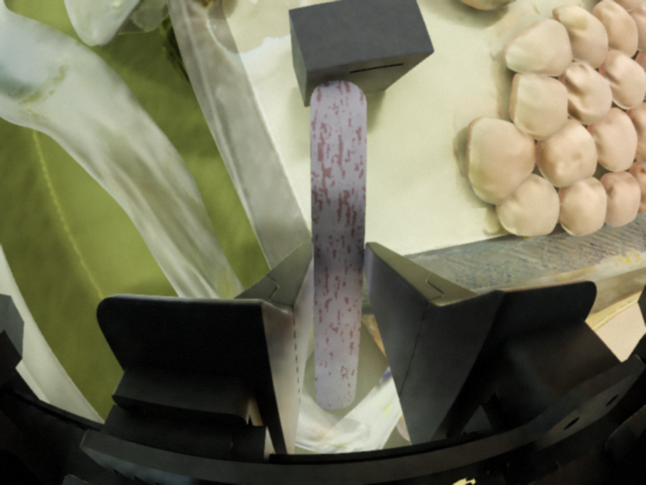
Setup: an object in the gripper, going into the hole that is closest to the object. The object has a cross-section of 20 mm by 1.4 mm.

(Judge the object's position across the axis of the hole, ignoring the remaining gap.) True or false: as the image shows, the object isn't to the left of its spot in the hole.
False
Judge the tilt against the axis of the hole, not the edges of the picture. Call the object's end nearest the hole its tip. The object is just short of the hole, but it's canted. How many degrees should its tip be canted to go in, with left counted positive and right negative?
+14°
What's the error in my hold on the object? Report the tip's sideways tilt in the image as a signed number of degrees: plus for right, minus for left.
14°
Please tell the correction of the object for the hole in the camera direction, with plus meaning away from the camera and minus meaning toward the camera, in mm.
+4.0 mm
